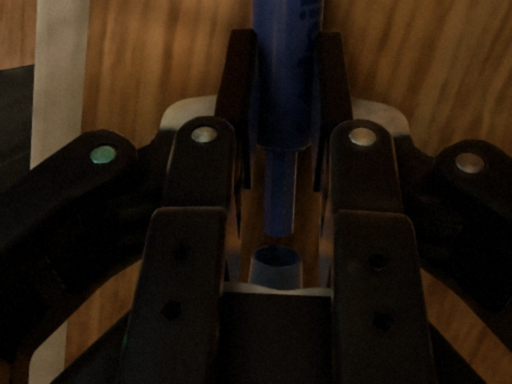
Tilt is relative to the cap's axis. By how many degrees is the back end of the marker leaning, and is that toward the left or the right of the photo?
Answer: 1.6°, toward the left.
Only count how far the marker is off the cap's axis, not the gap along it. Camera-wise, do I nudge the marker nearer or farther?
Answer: nearer
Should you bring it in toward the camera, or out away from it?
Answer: In toward the camera
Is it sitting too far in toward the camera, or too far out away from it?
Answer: Too far out away from it
